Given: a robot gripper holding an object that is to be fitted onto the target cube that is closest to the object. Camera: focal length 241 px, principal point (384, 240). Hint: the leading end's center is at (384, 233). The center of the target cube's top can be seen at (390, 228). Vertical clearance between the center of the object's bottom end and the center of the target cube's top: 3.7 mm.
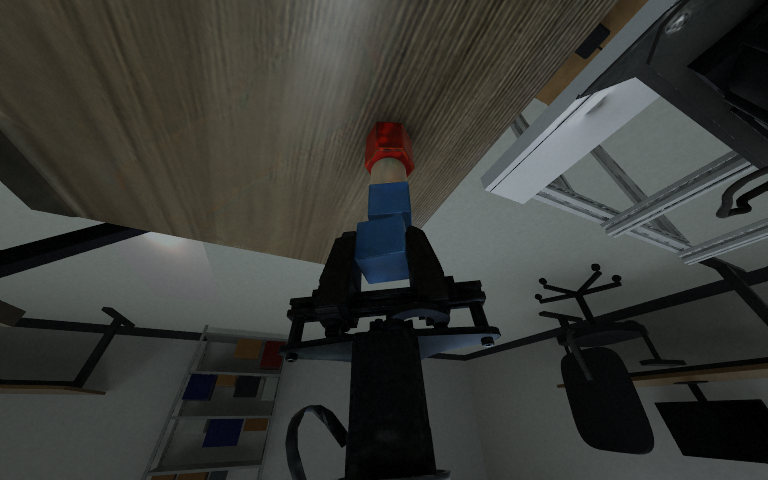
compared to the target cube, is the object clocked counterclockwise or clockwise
counterclockwise
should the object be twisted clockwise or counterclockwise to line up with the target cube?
clockwise
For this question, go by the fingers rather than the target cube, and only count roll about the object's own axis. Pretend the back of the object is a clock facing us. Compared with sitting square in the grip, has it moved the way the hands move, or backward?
It has moved backward, 7°.
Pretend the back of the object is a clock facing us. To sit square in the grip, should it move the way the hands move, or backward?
It should move the way the hands move, 7°.
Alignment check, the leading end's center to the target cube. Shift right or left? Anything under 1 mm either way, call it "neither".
Right
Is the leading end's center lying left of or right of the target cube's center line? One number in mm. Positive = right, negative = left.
-4.5
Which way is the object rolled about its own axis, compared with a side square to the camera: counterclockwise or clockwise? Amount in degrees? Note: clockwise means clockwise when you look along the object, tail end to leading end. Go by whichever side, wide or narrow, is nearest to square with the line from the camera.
12 degrees counterclockwise
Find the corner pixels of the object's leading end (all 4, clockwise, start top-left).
(356, 222), (402, 214), (409, 243), (369, 249)
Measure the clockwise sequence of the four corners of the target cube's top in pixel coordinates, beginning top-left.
(366, 215), (411, 211), (412, 239), (373, 241)
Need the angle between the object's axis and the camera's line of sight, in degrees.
49
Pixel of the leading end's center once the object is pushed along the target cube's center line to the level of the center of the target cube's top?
(384, 229)
